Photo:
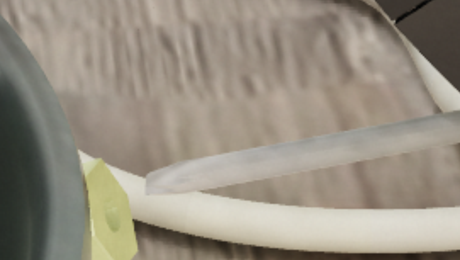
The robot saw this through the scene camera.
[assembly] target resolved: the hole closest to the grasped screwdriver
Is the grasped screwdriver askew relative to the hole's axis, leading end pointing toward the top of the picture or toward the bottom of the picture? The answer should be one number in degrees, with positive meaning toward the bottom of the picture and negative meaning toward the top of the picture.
-6
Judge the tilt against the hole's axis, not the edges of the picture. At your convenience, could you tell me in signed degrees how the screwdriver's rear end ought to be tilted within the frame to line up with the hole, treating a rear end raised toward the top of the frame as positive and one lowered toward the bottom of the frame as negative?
+6°
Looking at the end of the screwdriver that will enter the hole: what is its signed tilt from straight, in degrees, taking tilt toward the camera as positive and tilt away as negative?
5°
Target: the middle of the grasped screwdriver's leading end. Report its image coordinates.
(146, 184)
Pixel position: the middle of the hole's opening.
(111, 214)
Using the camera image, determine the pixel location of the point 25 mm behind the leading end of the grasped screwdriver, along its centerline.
(276, 160)
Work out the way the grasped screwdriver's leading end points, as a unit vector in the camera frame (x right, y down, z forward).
[-0.95, 0.20, 0.25]
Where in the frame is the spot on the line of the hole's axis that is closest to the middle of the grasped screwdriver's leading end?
(152, 202)
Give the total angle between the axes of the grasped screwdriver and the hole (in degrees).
8
